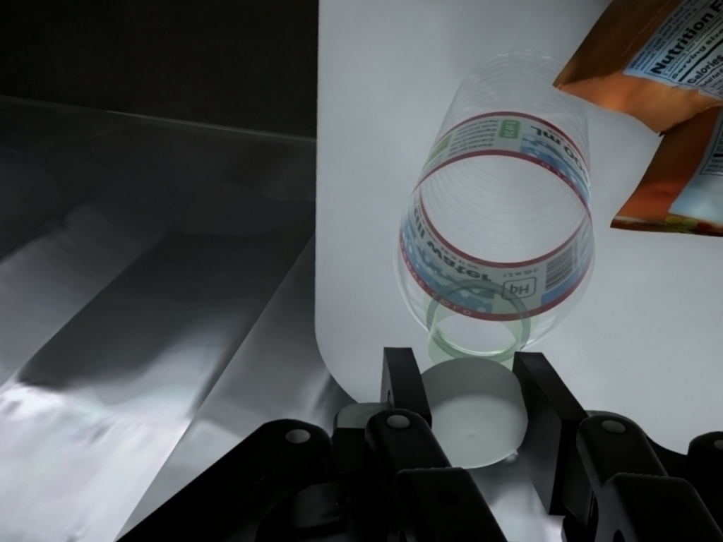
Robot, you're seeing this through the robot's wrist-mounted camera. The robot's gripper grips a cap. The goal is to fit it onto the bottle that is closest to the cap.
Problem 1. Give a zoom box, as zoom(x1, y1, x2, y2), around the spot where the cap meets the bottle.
zoom(360, 240, 620, 500)
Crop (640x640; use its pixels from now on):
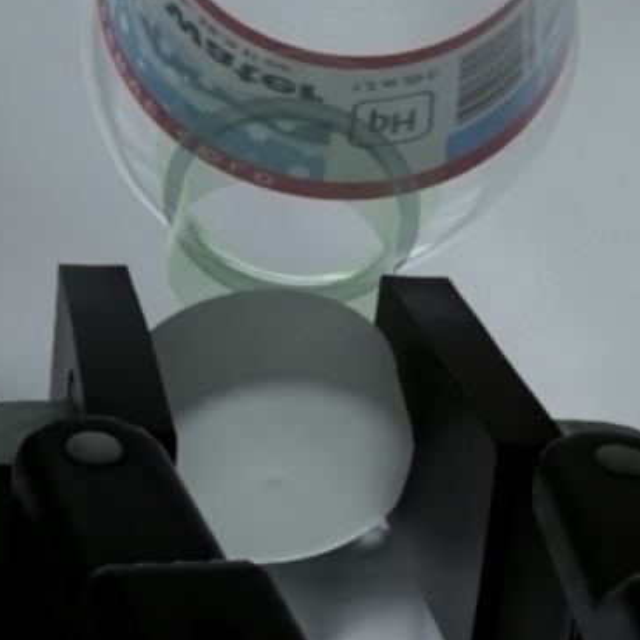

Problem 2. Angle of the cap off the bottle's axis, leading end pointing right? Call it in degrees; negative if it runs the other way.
-16

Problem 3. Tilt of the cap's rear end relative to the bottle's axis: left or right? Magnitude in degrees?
right, 16 degrees

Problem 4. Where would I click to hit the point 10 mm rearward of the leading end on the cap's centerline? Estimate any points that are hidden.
(270, 469)

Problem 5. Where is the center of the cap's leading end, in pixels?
(255, 389)

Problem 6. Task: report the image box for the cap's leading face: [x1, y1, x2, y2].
[116, 289, 395, 479]

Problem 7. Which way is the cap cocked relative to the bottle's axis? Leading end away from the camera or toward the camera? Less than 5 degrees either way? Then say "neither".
neither

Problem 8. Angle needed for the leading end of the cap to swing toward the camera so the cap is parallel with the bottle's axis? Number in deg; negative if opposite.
-3

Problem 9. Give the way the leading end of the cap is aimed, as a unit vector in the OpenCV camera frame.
[-0.02, -0.60, 0.80]

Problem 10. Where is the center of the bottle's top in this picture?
(288, 210)

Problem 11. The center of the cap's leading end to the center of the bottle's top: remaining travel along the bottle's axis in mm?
26.6 mm

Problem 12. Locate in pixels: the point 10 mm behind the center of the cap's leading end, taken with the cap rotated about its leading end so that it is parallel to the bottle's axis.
(241, 462)

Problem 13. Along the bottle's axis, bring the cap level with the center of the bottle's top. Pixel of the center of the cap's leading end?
(288, 226)

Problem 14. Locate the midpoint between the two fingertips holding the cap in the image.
(243, 354)

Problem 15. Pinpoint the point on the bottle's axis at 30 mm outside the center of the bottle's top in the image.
(251, 396)

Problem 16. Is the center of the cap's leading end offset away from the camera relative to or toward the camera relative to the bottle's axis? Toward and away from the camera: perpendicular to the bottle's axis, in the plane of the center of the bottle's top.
away

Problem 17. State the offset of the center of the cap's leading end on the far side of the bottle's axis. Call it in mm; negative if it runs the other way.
2.2
